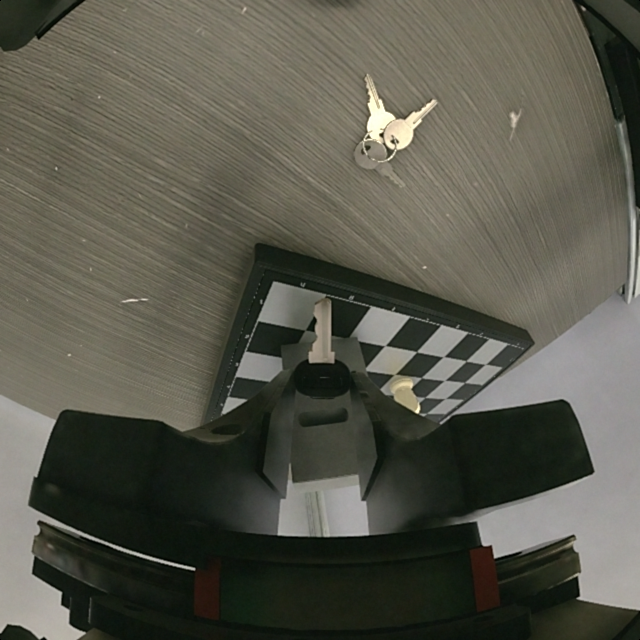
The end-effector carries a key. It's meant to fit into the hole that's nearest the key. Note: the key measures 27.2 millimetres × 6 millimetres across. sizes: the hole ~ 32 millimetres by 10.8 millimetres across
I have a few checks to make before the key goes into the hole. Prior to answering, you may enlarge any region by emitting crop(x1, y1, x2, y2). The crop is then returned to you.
crop(180, 280, 420, 520)
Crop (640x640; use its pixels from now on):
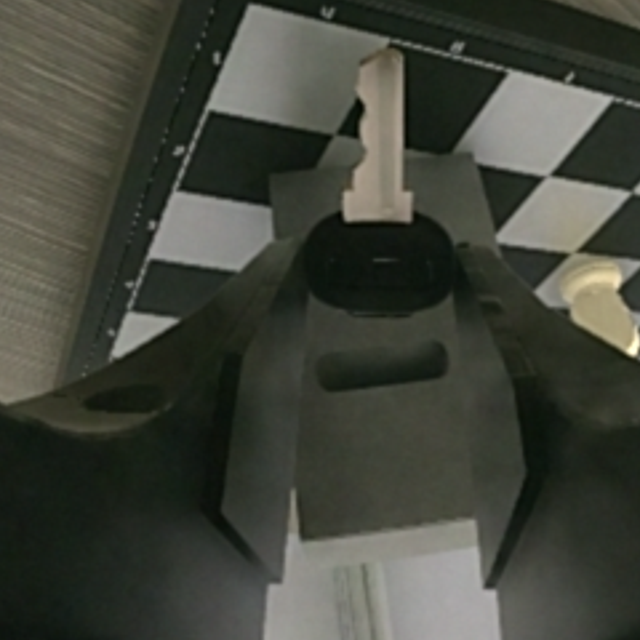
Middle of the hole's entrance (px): (382, 366)
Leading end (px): (379, 307)
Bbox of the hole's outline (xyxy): [313, 337, 452, 394]
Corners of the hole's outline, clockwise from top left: (313, 354), (444, 337), (452, 376), (317, 394)
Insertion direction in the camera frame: [0.02, 0.69, 0.73]
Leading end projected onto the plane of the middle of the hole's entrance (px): (381, 396)
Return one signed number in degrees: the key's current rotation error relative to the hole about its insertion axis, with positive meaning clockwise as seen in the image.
10
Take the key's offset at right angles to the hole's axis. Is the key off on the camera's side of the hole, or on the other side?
the camera's side
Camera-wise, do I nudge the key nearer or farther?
farther
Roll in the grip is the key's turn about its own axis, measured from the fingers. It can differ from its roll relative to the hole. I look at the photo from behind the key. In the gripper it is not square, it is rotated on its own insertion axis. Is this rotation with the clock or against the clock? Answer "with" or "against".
with
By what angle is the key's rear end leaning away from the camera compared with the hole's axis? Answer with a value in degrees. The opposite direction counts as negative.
2
